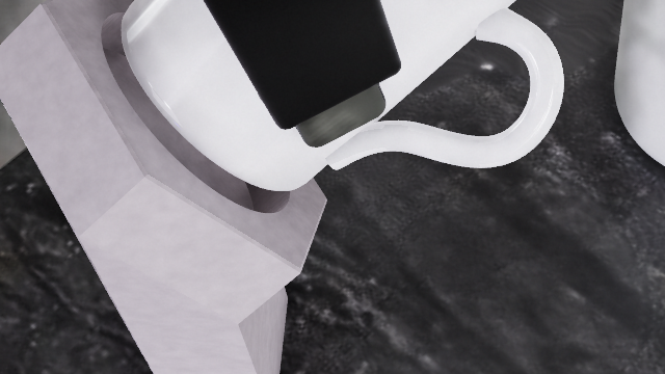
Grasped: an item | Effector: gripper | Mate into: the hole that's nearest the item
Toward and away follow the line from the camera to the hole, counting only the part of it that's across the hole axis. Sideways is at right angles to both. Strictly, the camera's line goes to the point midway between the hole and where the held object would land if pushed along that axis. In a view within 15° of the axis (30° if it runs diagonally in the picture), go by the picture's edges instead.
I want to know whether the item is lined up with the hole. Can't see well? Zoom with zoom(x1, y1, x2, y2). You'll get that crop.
zoom(60, 0, 400, 340)
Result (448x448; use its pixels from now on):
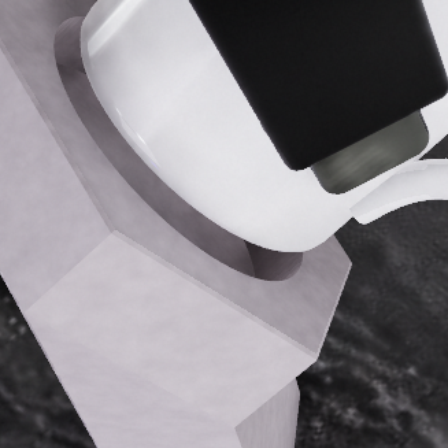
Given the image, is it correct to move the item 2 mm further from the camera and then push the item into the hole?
No. That move goes the wrong way. Swing the item's tail end 2° toward the bottom of the picture and 3° further from the camera, pivoting on its leading end. Move the item 2 mm nearer to the camera. Then slide it straight in.
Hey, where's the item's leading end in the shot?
(203, 132)
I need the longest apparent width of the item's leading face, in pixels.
322
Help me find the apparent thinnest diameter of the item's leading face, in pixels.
122
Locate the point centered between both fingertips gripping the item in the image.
(314, 46)
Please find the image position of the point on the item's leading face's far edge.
(244, 94)
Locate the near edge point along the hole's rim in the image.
(135, 191)
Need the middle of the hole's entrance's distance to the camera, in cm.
31.7 cm
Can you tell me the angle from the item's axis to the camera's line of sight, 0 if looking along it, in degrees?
68
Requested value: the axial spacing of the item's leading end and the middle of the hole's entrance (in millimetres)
4
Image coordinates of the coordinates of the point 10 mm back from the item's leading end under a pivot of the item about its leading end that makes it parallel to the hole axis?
(237, 100)
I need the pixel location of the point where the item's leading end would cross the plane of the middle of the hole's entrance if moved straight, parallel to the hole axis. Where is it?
(188, 145)
